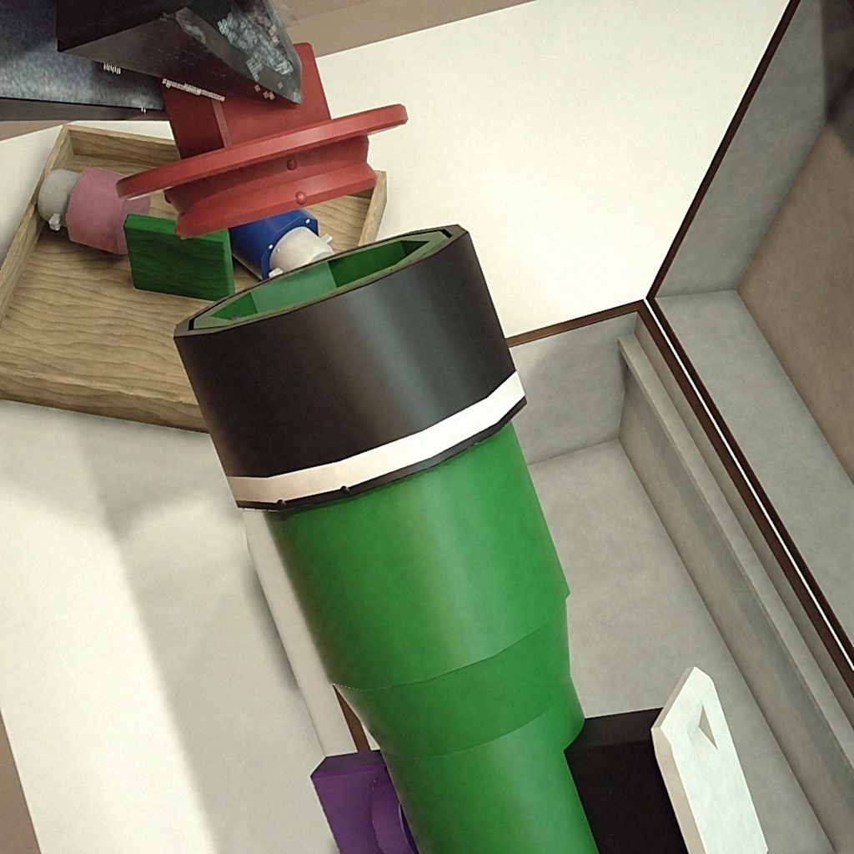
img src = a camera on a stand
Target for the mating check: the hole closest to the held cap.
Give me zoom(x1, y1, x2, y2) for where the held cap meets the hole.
zoom(70, 0, 540, 470)
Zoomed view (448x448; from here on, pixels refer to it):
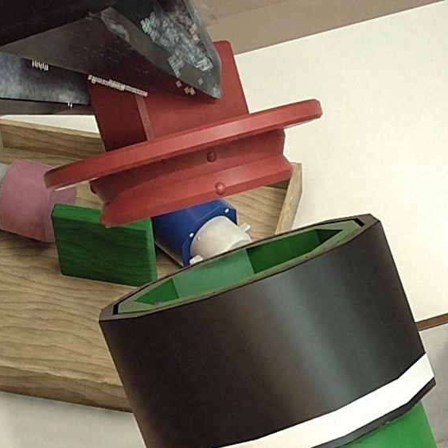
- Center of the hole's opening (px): (238, 265)
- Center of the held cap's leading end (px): (199, 202)
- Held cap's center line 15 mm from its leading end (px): (179, 130)
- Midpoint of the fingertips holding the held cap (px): (186, 92)
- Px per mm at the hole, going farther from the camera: 0.6
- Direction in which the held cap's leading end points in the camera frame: [0.26, 0.95, 0.14]
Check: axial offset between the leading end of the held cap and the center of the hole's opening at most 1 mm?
No
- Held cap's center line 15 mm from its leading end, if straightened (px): (174, 132)
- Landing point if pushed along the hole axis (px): (223, 268)
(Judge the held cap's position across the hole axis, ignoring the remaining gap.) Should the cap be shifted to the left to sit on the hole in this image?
No
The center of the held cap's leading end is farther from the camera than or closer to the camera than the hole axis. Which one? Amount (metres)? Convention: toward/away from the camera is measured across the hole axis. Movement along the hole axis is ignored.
0.002 m farther
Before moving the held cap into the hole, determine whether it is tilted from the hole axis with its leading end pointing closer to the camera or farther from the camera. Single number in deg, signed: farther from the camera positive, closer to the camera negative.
-4
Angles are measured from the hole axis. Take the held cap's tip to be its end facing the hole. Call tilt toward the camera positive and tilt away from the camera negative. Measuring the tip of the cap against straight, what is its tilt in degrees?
+4°
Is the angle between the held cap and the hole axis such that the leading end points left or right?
Left
